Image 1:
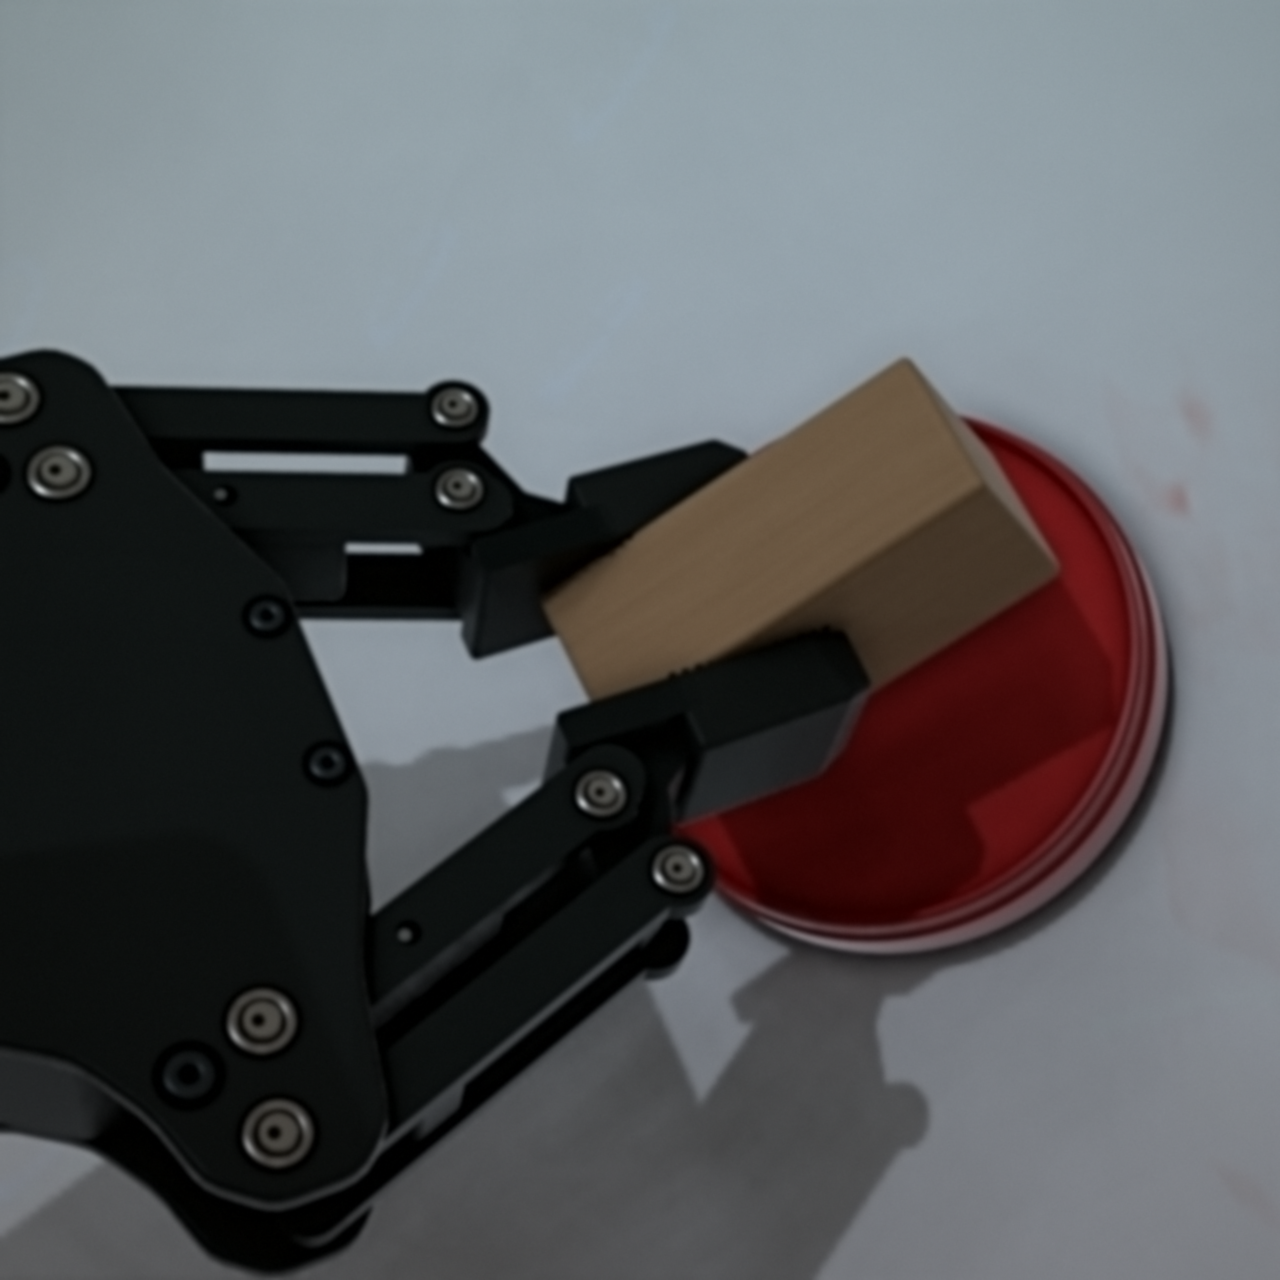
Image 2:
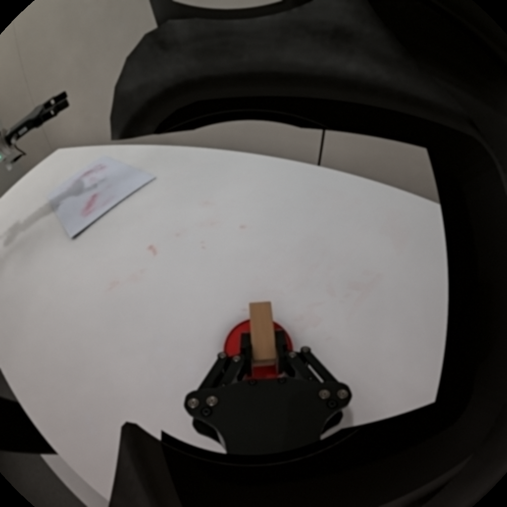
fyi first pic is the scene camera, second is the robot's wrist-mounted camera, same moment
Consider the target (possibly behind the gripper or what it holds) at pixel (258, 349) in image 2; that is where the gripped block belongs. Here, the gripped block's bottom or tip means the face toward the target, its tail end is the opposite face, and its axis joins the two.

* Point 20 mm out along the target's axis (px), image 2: [258, 342]

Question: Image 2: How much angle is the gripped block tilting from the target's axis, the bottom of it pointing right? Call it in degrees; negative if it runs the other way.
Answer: 0
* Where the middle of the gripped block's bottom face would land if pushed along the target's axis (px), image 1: [901, 673]

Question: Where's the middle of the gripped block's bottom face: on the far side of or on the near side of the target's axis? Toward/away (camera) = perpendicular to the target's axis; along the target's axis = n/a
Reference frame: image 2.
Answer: Far side
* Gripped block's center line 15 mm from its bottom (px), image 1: [804, 584]

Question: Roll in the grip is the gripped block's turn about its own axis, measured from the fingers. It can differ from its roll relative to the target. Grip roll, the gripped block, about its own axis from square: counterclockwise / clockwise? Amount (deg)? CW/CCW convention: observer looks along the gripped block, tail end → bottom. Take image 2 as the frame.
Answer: 1° counterclockwise

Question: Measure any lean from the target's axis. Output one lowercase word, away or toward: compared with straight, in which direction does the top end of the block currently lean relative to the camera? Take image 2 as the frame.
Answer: toward
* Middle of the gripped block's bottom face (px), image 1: [851, 623]
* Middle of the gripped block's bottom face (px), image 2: [261, 339]
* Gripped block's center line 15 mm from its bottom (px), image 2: [262, 335]
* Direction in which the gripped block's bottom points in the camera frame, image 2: [0.02, 0.59, 0.80]
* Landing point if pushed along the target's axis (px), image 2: [261, 346]
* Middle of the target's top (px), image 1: [870, 660]
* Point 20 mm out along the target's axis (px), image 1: [819, 609]

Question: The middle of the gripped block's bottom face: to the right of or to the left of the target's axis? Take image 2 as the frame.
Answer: Right

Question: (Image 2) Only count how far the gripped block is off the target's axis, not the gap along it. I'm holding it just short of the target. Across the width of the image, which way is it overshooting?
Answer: To the right.
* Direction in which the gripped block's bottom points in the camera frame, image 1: [0.41, 0.26, 0.88]

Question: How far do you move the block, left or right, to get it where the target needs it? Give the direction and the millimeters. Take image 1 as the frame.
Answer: 3.6 mm left
